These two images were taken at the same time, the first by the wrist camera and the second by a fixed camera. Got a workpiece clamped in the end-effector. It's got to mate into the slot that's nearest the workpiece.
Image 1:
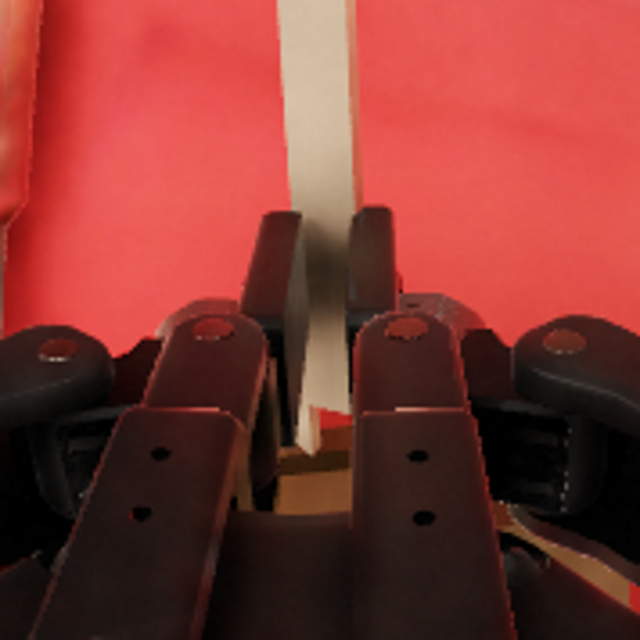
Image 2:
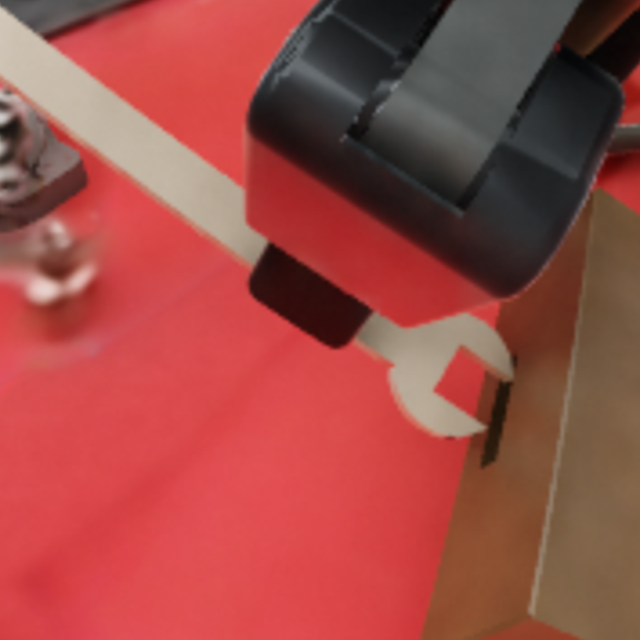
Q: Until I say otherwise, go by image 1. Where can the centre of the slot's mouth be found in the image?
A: (343, 460)
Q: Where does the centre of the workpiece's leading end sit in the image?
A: (344, 457)
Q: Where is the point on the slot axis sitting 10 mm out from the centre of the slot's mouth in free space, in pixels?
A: (332, 421)
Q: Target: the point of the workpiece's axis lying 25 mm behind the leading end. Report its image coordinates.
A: (336, 350)
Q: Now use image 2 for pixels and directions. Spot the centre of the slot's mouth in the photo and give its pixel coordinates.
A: (499, 410)
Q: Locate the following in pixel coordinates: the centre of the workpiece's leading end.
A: (496, 405)
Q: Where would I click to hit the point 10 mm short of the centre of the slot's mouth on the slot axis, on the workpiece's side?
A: (457, 386)
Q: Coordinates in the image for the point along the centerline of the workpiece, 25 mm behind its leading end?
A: (390, 332)
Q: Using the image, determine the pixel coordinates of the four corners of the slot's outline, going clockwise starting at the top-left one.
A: (502, 365), (518, 352), (496, 459), (479, 470)
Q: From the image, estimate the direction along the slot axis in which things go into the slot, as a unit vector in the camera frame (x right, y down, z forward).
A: [0.83, 0.53, 0.16]
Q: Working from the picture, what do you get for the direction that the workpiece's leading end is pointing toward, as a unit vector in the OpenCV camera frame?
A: [0.81, 0.58, 0.03]
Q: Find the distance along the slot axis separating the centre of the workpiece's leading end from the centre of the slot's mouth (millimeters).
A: 1.1
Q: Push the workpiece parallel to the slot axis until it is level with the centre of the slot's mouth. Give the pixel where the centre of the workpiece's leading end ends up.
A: (500, 407)
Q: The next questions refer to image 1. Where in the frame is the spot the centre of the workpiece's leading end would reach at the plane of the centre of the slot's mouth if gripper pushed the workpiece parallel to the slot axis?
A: (345, 461)
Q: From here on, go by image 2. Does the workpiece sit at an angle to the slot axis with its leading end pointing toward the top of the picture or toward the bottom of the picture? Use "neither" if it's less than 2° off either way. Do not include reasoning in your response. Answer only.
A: Down
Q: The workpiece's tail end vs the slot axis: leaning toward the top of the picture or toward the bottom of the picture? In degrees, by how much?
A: 5° up
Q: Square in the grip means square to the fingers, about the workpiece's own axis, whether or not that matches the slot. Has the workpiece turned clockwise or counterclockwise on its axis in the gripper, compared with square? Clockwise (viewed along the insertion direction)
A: Clockwise
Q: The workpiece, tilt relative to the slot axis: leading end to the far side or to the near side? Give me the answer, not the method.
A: Near side
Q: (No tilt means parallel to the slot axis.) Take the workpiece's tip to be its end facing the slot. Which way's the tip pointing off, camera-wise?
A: Toward the camera.
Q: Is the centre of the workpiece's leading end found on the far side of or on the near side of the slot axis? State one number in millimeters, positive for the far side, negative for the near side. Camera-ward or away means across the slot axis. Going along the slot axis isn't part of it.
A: 0.1
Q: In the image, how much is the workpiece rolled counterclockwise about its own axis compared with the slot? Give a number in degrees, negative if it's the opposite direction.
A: -21
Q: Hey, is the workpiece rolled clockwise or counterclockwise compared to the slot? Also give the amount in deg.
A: 21° clockwise
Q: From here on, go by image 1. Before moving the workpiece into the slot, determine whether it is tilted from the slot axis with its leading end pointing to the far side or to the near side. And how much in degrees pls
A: 0°
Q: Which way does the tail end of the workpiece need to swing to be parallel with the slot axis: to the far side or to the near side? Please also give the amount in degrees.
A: 0°
